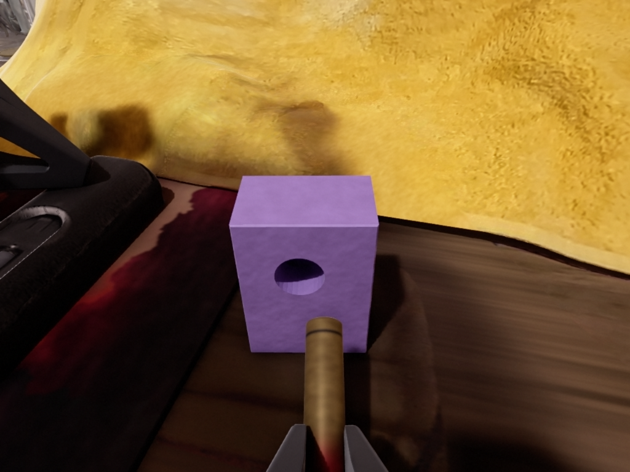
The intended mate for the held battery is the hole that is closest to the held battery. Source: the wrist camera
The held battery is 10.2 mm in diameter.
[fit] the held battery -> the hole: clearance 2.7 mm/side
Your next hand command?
Swing the held battery's back end 15.2° towards the camera, pivoting on its leading end. Shift the held battery 8 mm left. Then slide it straight in.
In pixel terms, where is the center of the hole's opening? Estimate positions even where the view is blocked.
[299, 277]
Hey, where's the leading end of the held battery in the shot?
[323, 320]
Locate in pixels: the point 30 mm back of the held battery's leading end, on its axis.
[324, 434]
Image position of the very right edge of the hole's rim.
[324, 278]
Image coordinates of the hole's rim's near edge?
[299, 258]
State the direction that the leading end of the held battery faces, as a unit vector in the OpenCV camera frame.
[0.01, -0.81, 0.59]
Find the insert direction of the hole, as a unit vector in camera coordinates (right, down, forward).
[0.01, -0.62, 0.78]
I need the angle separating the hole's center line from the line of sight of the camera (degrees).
44.2°
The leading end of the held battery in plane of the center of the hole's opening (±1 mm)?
no
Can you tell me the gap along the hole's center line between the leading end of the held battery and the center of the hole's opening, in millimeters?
15 mm
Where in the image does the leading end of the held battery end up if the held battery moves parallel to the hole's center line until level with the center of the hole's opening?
[323, 281]
